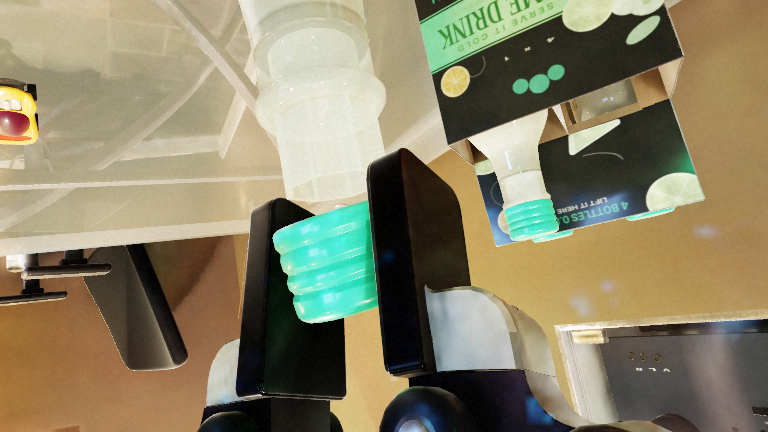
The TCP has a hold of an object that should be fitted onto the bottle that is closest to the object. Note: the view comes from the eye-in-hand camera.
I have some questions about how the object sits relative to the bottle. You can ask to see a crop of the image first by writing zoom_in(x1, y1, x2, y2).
zoom_in(220, 90, 440, 310)
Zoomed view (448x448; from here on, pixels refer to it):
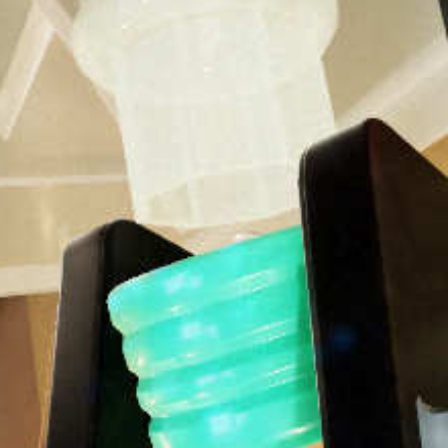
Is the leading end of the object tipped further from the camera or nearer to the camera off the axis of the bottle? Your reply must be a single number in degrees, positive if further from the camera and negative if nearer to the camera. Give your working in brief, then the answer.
If it were straight, the object would be seen about 78° from end-on
It's seen about 87° from end-on
Its back end leans 87 - 78 = 9° further from the camera, so its leading end points nearer to the camera
So: -9
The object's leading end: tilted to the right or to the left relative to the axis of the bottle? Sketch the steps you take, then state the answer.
Leading end at (238, 250)
10 mm back along its center line: (271, 352)
If it were straight, that would be at (257, 355)
The difference has a component of 14.0 px to the right
At about 10.86 px/mm, that's 14.0 / 10.86 = 1.3 mm
Its back end leans asin(1.3 / 10) = 7° that way, so its leading end points to the left
So: left
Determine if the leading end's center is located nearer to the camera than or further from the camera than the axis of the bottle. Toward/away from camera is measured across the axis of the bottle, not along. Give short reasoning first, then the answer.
Leading end at (238, 250), bottle at (237, 197)
Gap along the axis ≈ 4.5 mm
Pushed straight on, it lands at (230, 205)
Its miss has a component of 6.5 px further from the camera
Scale that way ≈ 2.82 px/mm
Offset = 6.5 / 2.82 = 2.3 mm
So: further
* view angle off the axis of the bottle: 75°
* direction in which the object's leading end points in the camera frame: [-0.31, -0.95, 0.02]
